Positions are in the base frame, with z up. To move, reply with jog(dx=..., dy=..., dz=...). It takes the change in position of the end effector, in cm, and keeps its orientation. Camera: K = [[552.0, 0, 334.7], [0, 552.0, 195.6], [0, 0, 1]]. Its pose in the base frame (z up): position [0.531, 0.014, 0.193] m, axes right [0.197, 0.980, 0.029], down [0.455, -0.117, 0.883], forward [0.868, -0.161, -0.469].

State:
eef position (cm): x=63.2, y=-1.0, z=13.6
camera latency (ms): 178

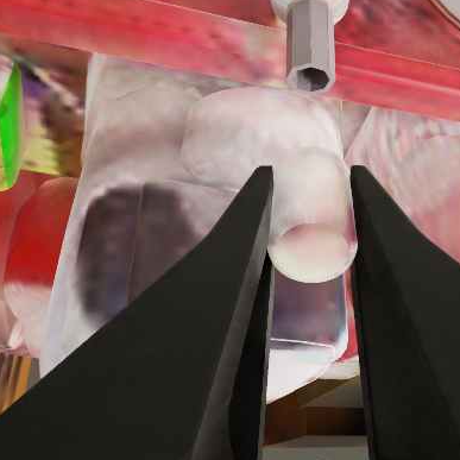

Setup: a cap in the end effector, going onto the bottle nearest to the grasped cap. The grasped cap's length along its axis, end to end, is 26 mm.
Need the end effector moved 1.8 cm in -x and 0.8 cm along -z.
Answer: jog(dx=-1.8, dy=0.0, dz=-0.8)
